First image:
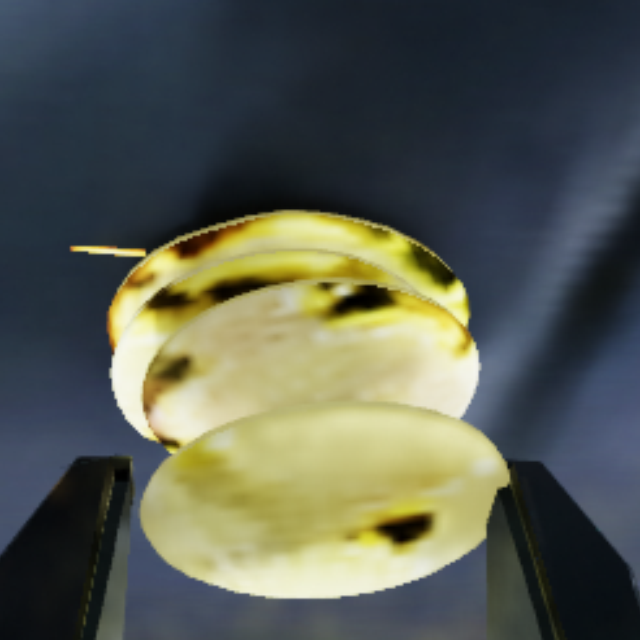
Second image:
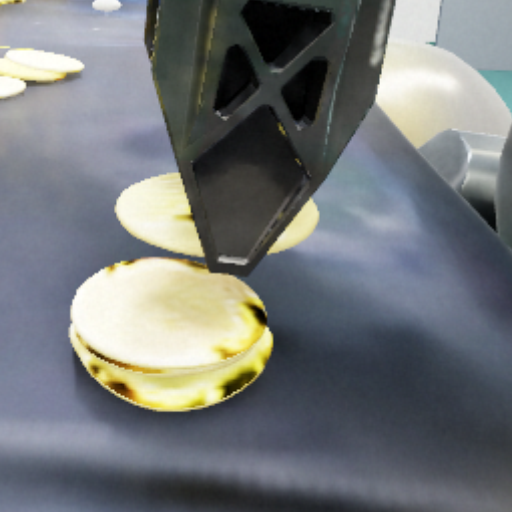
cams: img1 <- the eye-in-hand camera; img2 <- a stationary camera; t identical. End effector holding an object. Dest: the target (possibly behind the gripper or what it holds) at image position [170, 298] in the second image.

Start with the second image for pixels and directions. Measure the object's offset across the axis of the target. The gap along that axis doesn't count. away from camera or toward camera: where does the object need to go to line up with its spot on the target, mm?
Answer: toward camera, 1.0 mm

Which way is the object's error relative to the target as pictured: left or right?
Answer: Right

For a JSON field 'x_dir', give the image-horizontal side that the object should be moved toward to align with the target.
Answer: left
